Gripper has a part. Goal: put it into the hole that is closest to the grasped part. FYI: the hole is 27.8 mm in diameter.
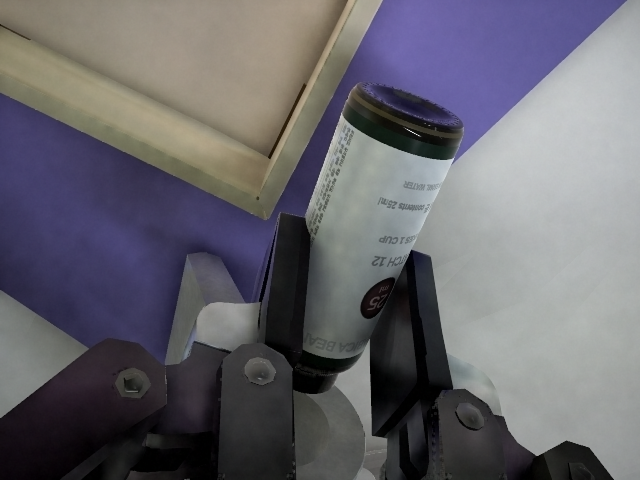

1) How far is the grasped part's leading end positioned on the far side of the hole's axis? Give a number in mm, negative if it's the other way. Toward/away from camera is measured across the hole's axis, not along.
-3

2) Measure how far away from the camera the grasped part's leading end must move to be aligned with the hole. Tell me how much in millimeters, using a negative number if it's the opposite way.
3

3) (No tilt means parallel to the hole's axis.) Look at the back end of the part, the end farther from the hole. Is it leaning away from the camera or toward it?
Away

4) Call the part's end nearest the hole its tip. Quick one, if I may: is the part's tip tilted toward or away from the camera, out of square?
Toward

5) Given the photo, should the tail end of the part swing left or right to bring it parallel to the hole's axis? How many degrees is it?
left, 1 degree
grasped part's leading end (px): [302, 366]
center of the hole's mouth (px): [281, 422]
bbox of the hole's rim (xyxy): [232, 384, 330, 467]
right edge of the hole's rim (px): [328, 441]
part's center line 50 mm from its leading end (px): [374, 192]
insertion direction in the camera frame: [-0.28, 0.82, 0.50]
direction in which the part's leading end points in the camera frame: [-0.32, 0.84, 0.45]
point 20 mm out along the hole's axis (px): [301, 371]
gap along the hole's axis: 24 mm
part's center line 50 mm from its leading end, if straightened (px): [367, 195]
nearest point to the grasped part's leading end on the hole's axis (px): [305, 360]
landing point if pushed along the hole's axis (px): [278, 429]
